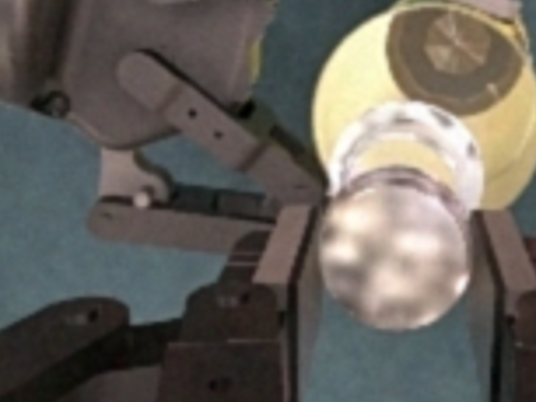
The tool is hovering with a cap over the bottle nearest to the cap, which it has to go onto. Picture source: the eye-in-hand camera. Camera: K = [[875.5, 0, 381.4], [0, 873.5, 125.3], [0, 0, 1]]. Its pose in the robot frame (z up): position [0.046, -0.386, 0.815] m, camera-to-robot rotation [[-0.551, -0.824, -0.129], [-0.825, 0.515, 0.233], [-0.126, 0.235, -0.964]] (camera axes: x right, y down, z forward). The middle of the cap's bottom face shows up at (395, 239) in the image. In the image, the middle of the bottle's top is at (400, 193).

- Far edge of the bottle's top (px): (382, 250)
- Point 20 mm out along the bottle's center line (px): (388, 229)
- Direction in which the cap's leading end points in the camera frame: [0.02, -0.11, 0.99]
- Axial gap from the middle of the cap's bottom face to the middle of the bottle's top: 9.7 mm
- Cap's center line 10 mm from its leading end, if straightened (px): (389, 259)
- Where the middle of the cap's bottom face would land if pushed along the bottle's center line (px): (401, 221)
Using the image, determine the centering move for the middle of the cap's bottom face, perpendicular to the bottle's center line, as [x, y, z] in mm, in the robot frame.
[4.9, -3.1, 0.0]
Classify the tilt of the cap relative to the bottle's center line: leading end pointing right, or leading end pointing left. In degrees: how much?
3.5° left
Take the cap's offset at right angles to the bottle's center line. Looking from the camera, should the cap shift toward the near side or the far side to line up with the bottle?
Near side
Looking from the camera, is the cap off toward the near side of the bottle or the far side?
Far side
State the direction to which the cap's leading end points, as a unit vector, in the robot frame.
[-0.05, 0.16, -0.99]
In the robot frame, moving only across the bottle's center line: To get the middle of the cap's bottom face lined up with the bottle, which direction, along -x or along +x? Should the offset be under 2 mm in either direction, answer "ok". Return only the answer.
+x
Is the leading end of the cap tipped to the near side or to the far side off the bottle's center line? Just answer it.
Far side
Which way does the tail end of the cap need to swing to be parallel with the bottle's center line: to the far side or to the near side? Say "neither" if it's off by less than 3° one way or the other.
Far side
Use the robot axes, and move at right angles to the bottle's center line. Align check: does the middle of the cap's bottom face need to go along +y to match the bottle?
No
